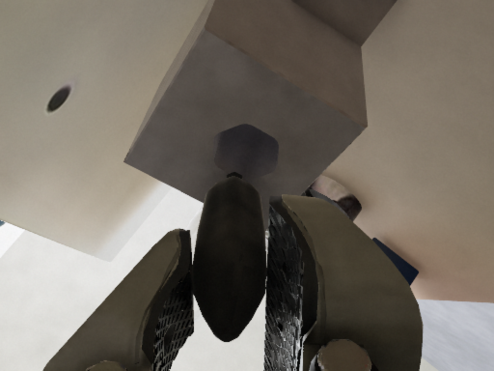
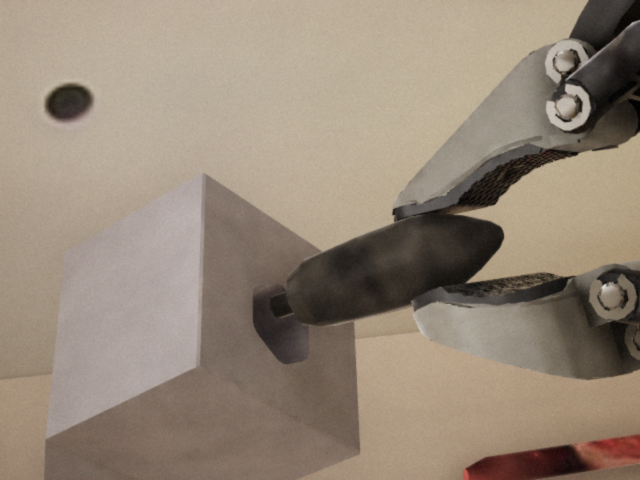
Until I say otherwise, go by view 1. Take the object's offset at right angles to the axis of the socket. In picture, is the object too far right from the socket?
No
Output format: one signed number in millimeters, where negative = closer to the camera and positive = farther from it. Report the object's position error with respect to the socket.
6.9
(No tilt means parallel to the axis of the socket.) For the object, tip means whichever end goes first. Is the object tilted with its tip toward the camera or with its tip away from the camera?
It's tilted 5° with its tip away from the camera.
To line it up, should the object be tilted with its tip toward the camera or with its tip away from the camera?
Tilt it 5° with its tip toward the camera.
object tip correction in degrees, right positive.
6
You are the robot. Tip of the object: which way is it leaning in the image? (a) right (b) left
b
